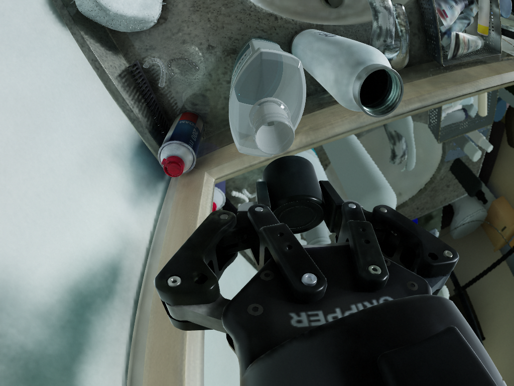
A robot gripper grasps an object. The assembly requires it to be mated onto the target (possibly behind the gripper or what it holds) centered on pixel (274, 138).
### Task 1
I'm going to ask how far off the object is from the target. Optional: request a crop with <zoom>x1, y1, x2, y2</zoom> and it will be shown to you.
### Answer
<zoom>230, 80, 370, 220</zoom>
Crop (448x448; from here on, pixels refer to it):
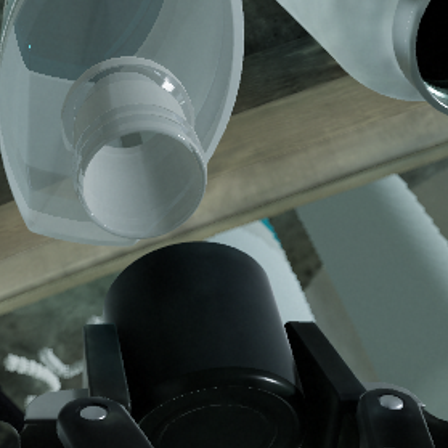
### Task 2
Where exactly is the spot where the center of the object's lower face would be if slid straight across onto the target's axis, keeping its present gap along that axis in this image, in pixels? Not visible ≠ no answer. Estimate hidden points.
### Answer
[160, 256]
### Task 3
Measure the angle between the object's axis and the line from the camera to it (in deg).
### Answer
44
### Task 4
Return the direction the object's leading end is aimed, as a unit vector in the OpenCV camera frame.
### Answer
[-0.05, -0.74, 0.68]
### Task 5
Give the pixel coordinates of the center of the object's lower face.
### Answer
[188, 306]
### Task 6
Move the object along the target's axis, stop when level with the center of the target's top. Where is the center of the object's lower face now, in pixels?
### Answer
[168, 232]
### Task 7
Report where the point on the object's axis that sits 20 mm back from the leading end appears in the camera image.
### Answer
[200, 368]
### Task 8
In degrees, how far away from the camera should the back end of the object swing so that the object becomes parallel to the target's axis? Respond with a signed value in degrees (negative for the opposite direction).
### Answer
-4
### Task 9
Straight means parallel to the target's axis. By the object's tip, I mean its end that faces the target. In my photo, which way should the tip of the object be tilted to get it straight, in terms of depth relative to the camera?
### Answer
Away from the camera
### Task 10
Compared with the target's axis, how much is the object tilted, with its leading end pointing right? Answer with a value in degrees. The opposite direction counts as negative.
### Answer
2
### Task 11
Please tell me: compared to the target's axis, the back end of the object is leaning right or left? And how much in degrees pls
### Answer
2° left
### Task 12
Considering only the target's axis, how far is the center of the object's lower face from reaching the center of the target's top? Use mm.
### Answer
32.7 mm
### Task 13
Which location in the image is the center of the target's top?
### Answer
[142, 186]
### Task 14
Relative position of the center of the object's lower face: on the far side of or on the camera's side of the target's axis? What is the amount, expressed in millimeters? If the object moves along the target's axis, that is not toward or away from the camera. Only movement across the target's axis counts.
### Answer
16.5 mm to the far side
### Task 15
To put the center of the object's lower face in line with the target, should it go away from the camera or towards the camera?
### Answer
Towards
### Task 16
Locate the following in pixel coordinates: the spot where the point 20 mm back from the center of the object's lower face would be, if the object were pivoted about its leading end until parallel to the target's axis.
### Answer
[202, 362]
